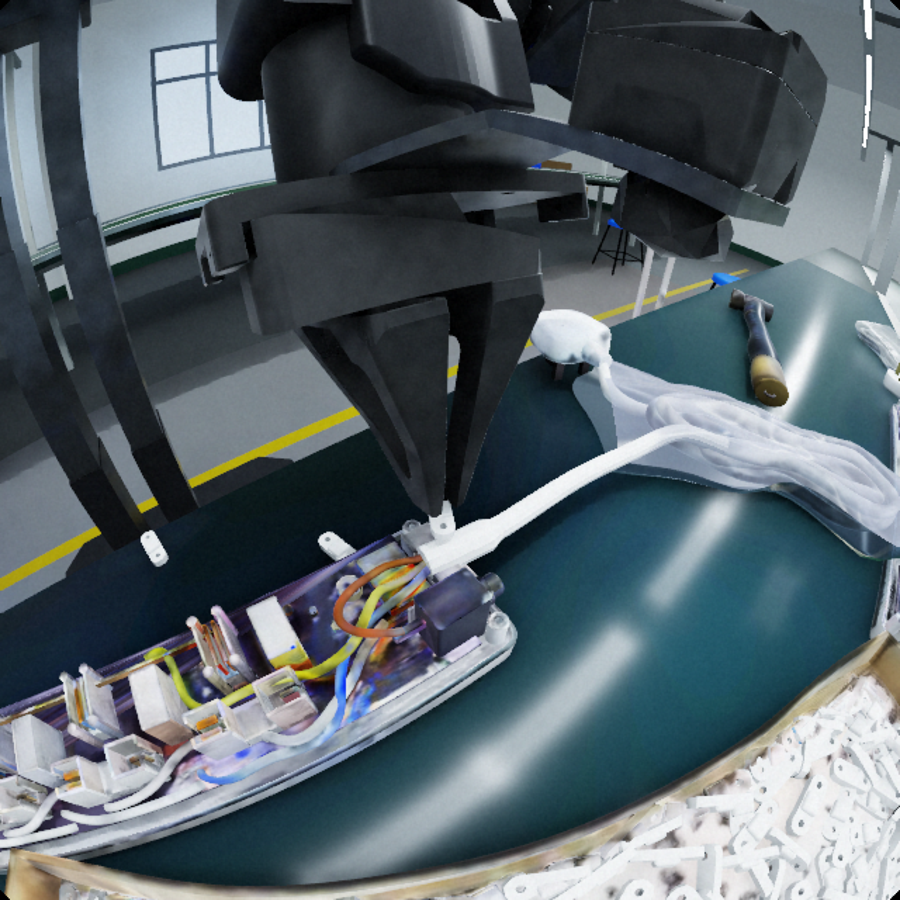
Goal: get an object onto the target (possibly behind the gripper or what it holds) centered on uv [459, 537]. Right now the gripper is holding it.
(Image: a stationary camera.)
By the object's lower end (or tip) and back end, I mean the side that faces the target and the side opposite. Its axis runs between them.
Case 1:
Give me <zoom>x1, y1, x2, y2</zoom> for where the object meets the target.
<zoom>320, 420, 530, 630</zoom>
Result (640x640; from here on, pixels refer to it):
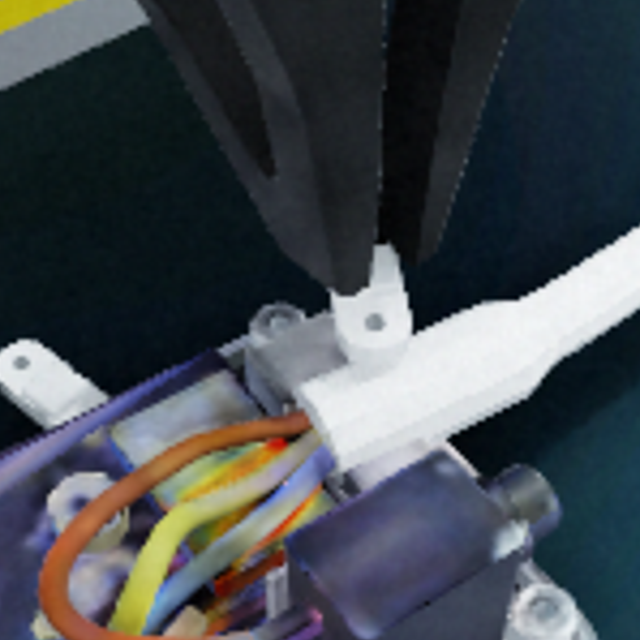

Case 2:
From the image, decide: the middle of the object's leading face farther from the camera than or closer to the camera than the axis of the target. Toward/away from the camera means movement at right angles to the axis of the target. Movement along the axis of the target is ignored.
farther

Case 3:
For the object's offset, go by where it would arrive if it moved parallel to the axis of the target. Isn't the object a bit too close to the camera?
No

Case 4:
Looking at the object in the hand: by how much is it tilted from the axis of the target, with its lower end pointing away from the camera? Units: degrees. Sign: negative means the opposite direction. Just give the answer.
+1.5

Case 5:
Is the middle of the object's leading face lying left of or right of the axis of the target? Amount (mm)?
7 mm left

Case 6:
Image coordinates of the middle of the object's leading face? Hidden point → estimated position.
(364, 291)

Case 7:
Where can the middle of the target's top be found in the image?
(425, 356)

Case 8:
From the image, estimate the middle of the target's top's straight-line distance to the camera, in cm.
14.6 cm

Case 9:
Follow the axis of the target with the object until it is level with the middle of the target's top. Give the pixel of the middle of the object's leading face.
(364, 300)
